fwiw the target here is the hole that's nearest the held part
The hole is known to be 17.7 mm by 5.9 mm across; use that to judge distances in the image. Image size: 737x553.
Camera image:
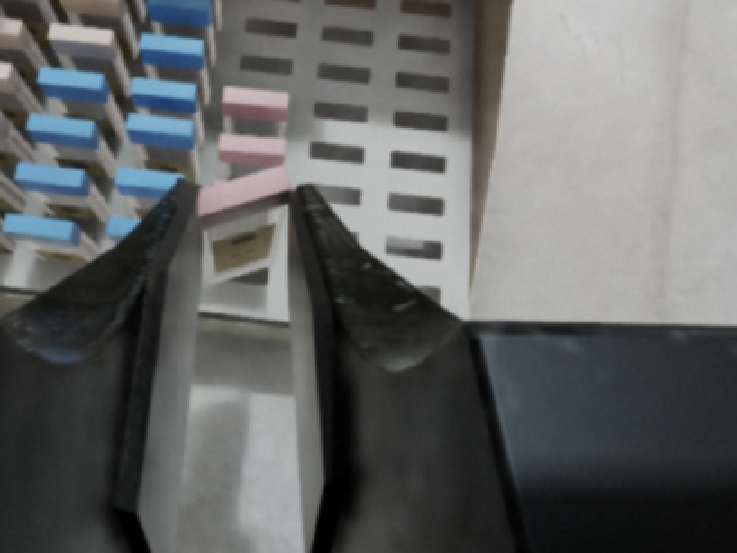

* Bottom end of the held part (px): (239, 266)
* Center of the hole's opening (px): (240, 272)
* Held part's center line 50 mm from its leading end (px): (240, 221)
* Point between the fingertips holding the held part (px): (242, 178)
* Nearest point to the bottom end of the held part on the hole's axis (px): (239, 254)
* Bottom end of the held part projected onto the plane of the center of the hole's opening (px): (240, 283)
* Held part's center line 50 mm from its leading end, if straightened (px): (237, 221)

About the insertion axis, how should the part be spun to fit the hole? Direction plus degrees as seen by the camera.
CW 24.6°

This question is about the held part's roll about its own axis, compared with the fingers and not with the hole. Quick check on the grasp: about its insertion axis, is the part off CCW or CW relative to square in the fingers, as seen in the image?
CCW

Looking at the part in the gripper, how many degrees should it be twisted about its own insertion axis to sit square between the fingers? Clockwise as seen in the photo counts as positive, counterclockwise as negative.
18.6°

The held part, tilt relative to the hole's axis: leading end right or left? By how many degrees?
Left, 0.7°

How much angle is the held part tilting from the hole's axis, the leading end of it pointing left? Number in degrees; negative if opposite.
0.7

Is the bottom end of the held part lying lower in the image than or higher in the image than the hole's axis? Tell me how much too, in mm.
Lower, 3 mm

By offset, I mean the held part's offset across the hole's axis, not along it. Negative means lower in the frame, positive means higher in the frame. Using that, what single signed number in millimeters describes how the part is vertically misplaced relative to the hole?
-3 mm
